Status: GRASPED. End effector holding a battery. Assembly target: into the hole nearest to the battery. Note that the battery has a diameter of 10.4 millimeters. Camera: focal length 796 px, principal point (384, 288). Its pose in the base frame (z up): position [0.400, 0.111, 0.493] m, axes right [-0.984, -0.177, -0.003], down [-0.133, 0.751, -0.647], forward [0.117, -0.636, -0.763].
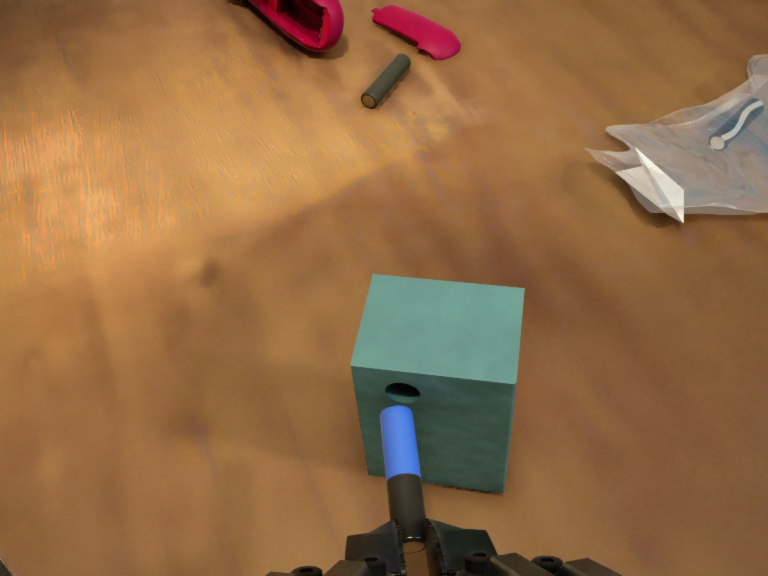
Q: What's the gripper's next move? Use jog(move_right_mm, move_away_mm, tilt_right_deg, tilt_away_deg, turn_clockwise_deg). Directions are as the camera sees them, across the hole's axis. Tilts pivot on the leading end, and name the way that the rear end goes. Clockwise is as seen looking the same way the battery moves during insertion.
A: jog(1.1, -3.0, -15, 2, 0)

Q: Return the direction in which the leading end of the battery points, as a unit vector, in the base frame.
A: [0.26, -0.96, 0.00]

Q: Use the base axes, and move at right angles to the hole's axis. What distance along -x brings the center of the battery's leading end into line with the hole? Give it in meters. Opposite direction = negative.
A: +0.0013

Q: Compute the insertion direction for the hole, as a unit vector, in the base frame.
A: [0.00, -1.00, 0.00]

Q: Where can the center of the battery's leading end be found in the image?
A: (395, 410)

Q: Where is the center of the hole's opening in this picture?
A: (402, 393)

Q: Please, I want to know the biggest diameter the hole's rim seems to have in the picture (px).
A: 36

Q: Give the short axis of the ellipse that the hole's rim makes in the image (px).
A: 19

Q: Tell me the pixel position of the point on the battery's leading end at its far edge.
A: (394, 419)

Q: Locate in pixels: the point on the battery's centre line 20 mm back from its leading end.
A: (402, 468)

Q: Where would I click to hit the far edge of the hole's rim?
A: (400, 402)

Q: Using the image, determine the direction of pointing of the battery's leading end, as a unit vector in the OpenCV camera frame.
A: [-0.09, -0.76, 0.65]

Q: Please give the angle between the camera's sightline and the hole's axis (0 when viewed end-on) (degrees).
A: 58

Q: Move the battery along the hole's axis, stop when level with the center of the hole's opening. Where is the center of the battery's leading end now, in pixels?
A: (398, 397)

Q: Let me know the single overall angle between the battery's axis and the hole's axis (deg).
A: 15
